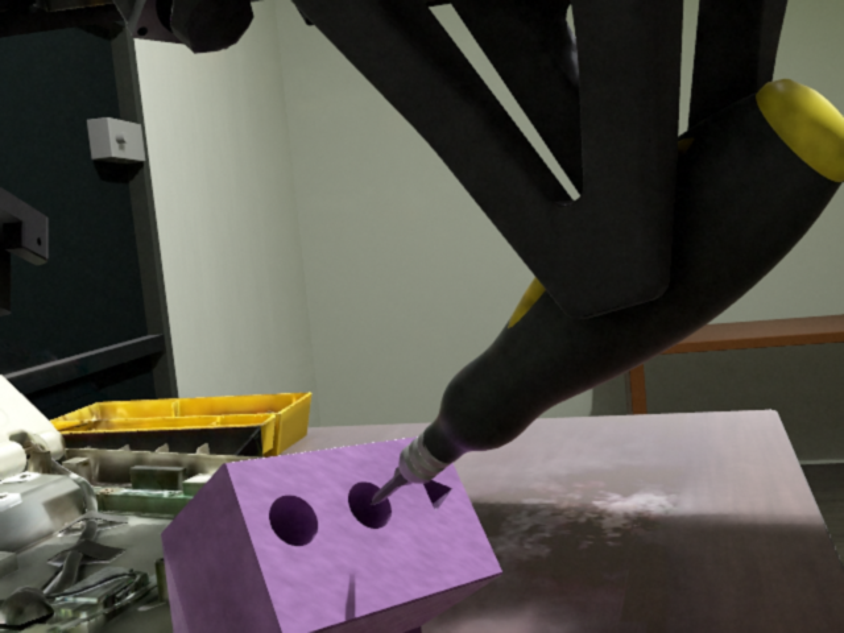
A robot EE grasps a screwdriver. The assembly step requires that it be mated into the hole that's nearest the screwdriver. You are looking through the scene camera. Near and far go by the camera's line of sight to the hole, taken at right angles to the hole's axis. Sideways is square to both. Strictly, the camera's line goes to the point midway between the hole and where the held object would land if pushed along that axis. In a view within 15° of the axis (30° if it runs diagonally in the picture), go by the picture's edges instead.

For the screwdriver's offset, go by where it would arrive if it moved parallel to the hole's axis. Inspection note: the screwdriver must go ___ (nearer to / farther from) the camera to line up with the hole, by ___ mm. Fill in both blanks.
Farther from, 5.6 mm
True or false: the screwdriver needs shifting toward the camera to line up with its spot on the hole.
False
